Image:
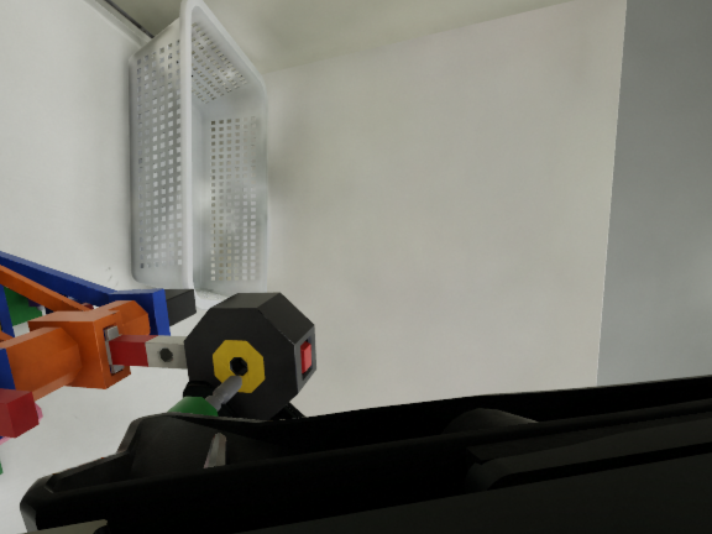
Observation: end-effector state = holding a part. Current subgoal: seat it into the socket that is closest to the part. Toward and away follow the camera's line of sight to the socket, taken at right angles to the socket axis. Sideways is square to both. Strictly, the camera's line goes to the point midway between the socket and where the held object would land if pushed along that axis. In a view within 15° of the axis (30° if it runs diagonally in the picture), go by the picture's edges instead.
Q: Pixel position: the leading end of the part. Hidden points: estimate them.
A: (238, 378)
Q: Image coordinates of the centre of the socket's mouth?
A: (238, 366)
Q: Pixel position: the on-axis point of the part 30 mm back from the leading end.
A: (202, 413)
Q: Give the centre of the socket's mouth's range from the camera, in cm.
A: 19.7 cm
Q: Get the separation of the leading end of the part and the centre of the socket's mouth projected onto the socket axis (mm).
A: 11.5 mm
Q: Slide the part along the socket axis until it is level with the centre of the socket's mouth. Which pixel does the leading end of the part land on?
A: (250, 368)
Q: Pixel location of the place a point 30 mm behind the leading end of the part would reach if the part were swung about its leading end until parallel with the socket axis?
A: (202, 412)
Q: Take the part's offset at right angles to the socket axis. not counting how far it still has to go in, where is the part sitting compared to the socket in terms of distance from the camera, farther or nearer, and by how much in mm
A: nearer, 3.6 mm
